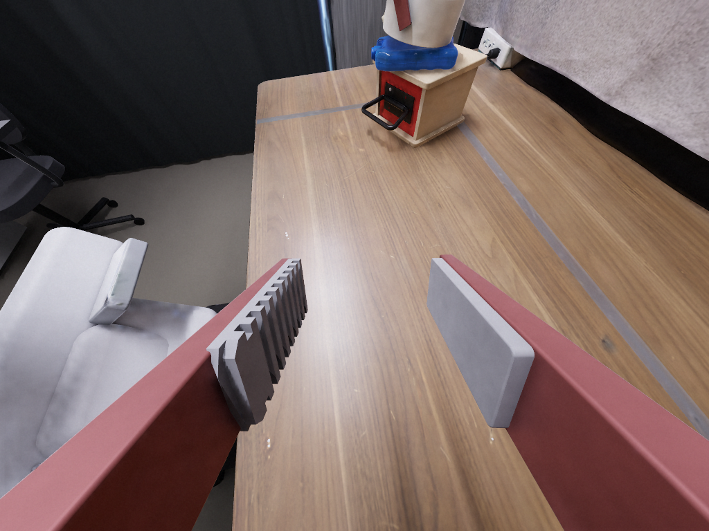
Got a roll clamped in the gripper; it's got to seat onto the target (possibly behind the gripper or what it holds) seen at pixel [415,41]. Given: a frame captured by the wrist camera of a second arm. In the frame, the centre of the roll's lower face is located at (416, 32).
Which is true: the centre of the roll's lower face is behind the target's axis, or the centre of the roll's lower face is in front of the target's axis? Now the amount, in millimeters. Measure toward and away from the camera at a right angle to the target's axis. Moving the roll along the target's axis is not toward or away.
Hard to tell from this view: probably between 2 mm in front and 16 mm behind. I'd look again from closer, or from another side.

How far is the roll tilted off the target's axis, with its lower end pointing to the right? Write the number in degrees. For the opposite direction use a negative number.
-9
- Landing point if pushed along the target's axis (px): (415, 40)
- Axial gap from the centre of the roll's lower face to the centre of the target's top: 9 mm
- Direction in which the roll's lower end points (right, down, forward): [-0.10, 0.46, 0.88]
